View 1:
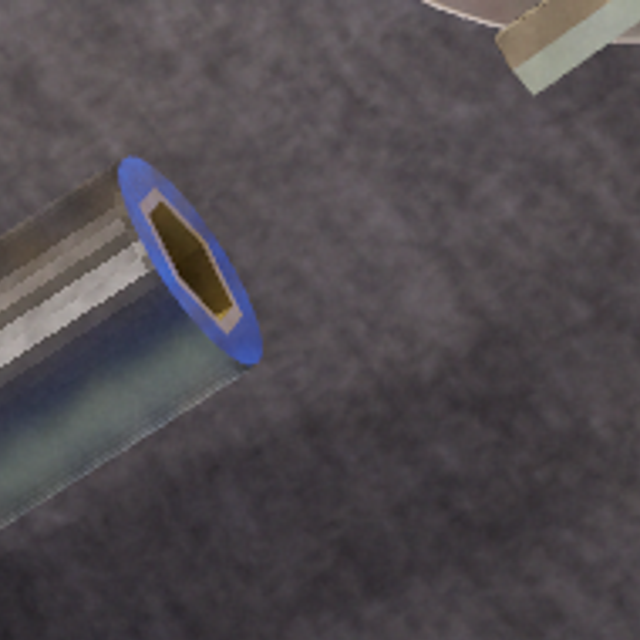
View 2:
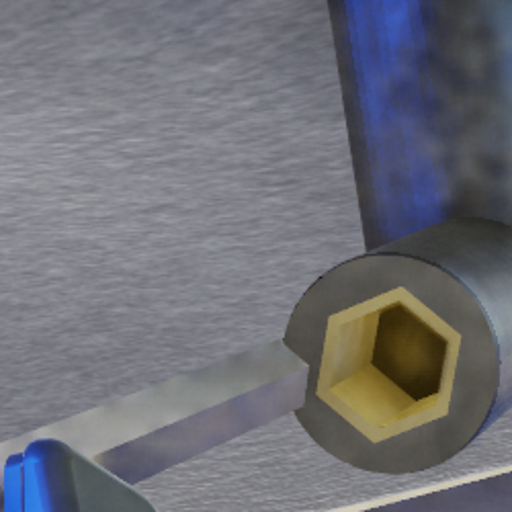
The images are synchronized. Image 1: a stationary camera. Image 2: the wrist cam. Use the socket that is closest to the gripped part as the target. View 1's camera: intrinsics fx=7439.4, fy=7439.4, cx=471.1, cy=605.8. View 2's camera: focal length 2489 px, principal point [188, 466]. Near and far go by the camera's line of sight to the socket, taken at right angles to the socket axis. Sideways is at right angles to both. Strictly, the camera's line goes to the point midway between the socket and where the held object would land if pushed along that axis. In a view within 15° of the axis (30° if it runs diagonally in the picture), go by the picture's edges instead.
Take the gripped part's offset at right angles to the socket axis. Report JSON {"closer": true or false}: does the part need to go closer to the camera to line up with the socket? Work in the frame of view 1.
{"closer": true}
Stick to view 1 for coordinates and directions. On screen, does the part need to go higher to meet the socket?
Yes
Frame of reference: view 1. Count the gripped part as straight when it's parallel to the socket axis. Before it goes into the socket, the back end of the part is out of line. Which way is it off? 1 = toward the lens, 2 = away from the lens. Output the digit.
2
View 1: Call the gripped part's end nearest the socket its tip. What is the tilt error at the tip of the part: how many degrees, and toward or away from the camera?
3° toward the camera
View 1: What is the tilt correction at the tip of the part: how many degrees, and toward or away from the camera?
3° away from the camera
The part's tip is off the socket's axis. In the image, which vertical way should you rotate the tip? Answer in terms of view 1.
Up
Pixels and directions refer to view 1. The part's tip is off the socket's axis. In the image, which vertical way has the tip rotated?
Down
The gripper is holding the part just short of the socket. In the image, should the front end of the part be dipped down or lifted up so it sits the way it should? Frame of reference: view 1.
up
